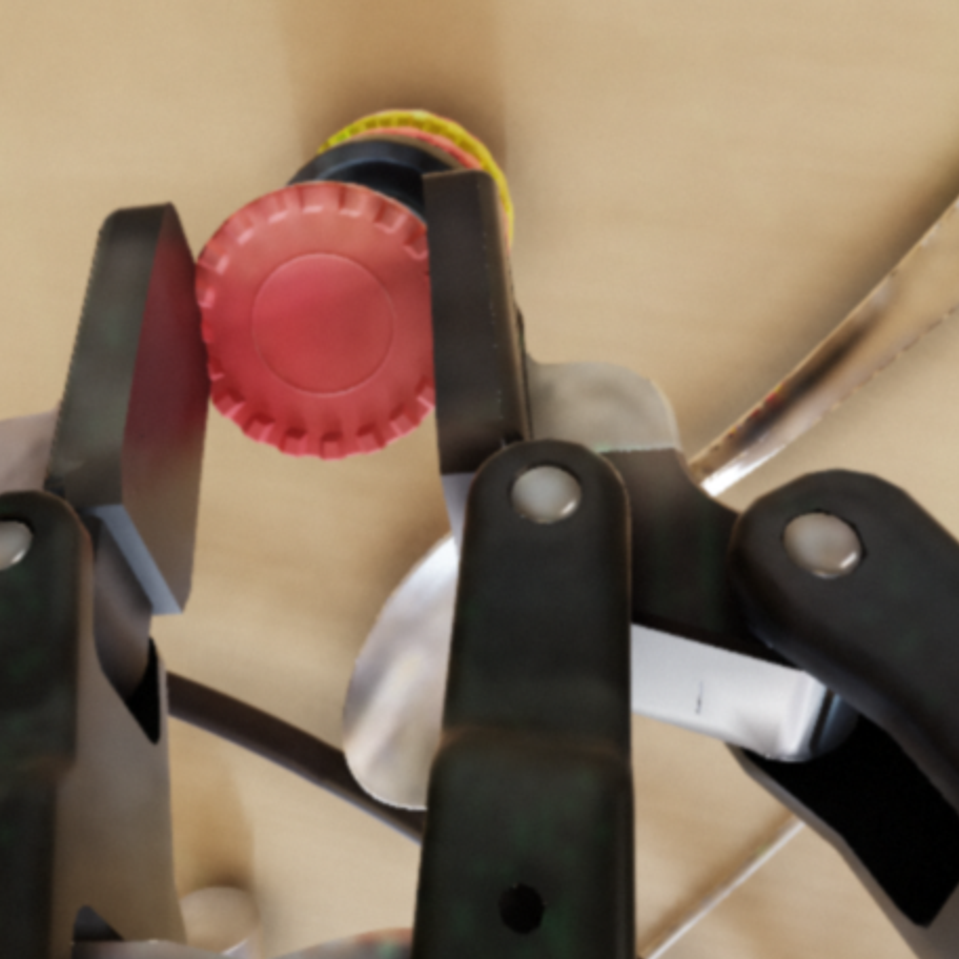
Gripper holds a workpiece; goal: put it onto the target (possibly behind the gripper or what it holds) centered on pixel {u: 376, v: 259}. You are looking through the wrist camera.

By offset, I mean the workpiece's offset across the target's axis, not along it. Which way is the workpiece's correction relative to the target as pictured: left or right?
Right

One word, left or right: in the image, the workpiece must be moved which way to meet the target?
right

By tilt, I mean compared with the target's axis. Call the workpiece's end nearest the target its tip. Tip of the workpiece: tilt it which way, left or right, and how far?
8° to the right

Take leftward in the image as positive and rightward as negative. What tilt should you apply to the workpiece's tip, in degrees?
-8°

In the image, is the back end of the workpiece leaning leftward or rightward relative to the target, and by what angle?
Rightward, 8°

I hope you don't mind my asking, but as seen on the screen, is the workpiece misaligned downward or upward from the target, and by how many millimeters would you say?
Downward, 1.5 mm

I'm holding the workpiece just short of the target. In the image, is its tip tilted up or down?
Down

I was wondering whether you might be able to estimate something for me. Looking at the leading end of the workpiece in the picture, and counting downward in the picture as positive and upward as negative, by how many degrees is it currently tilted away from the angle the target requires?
+7°

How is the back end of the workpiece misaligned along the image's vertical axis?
Tilted up
